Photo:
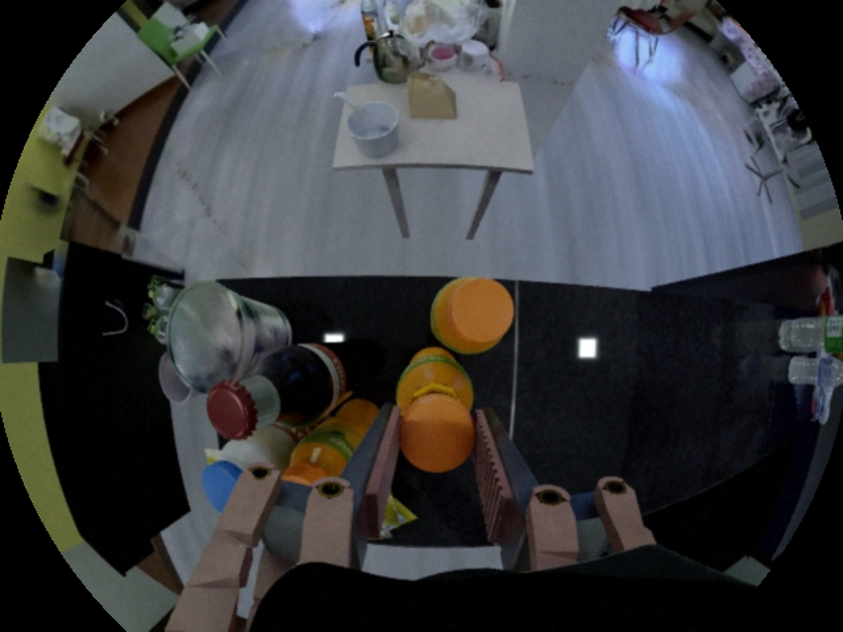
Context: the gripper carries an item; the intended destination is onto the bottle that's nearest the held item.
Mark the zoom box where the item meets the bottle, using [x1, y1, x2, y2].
[390, 370, 530, 510]
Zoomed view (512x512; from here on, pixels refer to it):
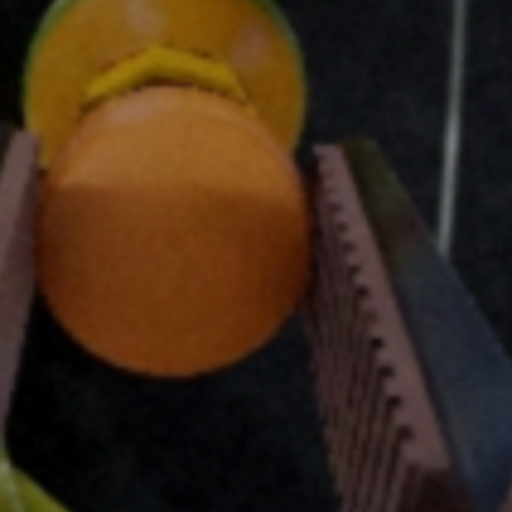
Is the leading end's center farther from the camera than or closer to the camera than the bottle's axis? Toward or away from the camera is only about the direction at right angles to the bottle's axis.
farther
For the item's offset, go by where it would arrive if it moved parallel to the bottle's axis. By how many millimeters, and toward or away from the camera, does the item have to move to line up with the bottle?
4.1 mm toward the camera.
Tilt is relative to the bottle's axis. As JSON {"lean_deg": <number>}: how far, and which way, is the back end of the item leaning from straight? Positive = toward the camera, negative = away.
{"lean_deg": 6}
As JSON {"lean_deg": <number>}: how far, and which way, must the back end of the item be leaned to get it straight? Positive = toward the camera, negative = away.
{"lean_deg": -6}
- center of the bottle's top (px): (168, 164)
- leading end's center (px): (170, 216)
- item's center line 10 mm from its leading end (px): (172, 234)
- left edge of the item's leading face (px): (38, 222)
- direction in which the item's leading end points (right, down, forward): [0.03, 0.16, 0.99]
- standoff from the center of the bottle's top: 9.0 mm
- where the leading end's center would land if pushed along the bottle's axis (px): (169, 194)
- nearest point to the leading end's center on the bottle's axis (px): (169, 184)
